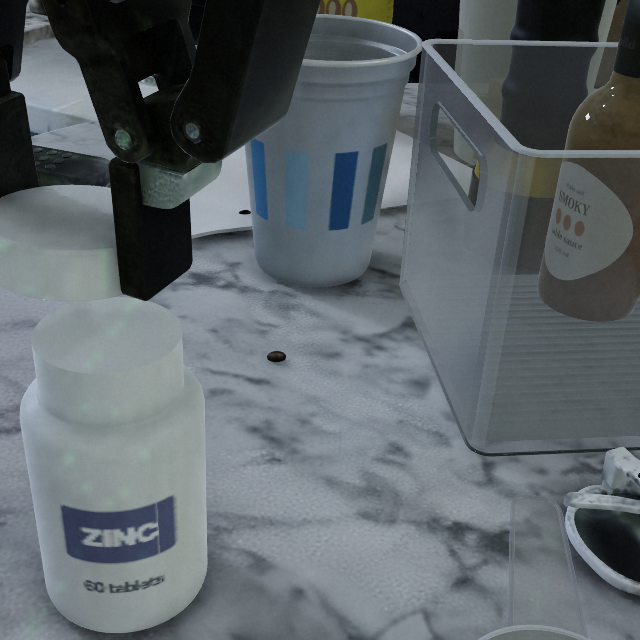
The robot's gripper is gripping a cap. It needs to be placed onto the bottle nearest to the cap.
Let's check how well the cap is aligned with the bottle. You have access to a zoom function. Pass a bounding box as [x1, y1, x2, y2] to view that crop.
[0, 200, 260, 460]
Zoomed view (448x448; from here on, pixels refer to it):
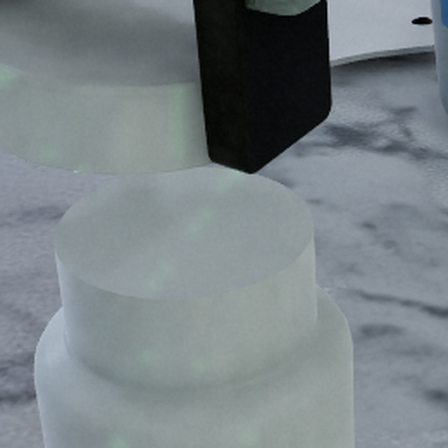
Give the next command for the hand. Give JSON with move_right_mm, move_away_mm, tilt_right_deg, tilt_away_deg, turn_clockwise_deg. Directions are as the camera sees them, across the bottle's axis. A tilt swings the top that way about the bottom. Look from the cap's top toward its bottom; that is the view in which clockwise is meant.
{"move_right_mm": 6.4, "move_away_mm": -4.0, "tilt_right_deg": -3, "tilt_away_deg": -2, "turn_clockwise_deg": 0}
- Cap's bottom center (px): [132, 106]
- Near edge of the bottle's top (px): [194, 298]
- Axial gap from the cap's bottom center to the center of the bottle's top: 20.3 mm
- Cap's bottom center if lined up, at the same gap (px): [176, 115]
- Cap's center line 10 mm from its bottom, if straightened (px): [126, 47]
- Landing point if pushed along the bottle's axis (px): [143, 218]
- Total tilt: 4°
